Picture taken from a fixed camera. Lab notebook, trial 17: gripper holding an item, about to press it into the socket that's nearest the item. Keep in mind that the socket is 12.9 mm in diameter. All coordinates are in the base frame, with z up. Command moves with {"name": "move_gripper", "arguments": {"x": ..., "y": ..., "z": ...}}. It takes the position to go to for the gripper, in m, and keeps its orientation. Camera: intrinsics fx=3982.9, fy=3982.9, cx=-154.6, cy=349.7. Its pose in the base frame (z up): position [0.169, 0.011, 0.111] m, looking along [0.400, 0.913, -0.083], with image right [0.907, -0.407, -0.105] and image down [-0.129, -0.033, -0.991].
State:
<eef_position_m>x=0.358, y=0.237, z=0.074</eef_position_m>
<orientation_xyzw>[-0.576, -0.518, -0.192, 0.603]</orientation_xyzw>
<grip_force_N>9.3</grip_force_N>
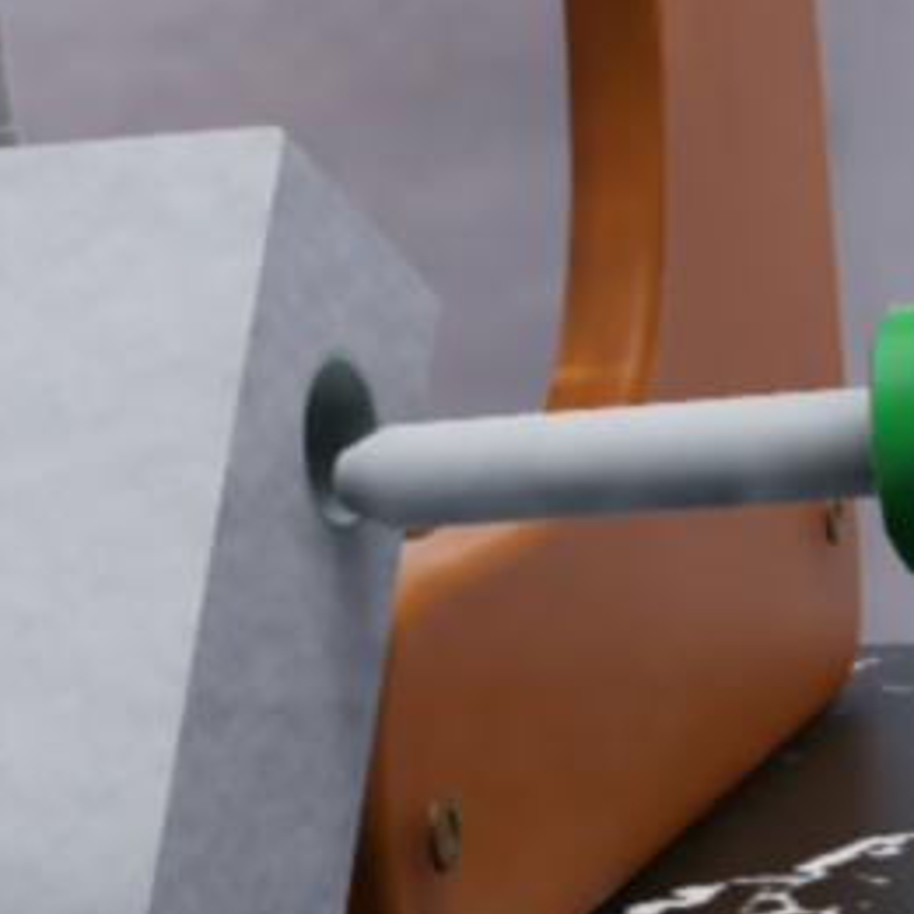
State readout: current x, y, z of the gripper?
x=0.358, y=0.237, z=0.074
